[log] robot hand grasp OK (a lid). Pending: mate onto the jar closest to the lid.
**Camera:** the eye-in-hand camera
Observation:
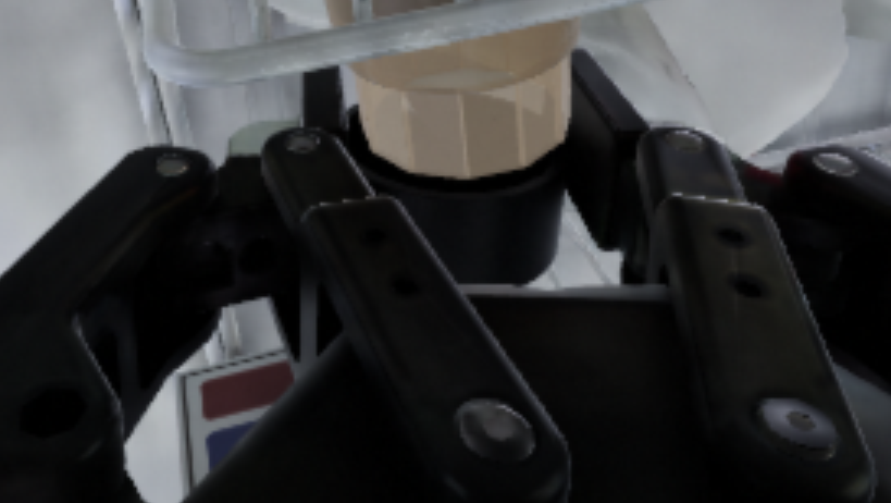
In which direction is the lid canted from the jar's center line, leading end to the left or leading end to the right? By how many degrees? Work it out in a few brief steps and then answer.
Leading end at (447, 136)
20 mm back along its center line: (442, 228)
If it were straight, that would be at (455, 221)
The difference has a component of 13.4 px to the left
At about 5.15 px/mm, that's 13.4 / 5.15 = 2.6 mm
Its tail end leans asin(2.6 / 20) = 7° that way, so its leading end points to the right
Answer: Right, 7°
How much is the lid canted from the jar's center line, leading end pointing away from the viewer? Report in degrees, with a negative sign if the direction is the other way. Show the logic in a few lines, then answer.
Leading end at (447, 136)
20 mm back along its center line: (442, 228)
If it were straight, that would be at (455, 221)
The difference has a component of 7.4 px toward the viewer
At about 3.35 px/mm, that's 7.4 / 3.35 = 2.2 mm
Its tail end leans asin(2.2 / 20) = 6° that way, so its leading end points away from the viewer
Answer: +6
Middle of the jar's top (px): (463, 117)
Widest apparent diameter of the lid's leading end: 239 px
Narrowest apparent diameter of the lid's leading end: 110 px
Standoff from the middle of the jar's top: 4.1 mm
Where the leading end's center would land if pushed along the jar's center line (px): (445, 118)
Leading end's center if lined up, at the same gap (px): (465, 136)
